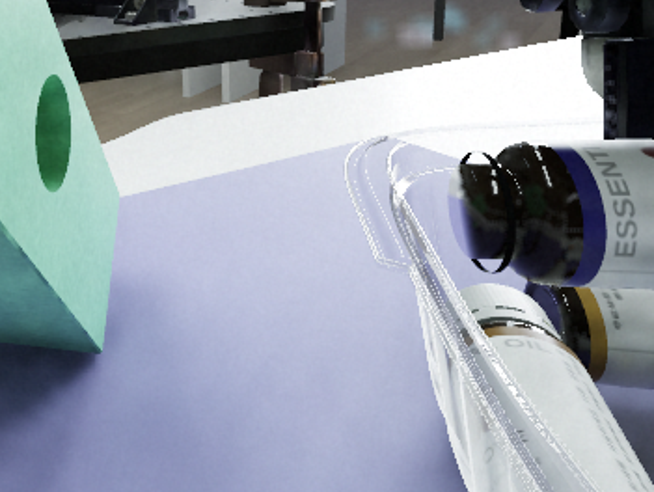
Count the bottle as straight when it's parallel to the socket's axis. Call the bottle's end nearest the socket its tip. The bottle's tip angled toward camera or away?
toward

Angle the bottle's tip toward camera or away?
away

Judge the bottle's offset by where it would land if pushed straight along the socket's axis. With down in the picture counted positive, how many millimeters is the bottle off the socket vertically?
13.1 mm

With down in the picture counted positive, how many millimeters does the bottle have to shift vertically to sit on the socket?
-13.1 mm

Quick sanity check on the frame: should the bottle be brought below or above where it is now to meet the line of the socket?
Above
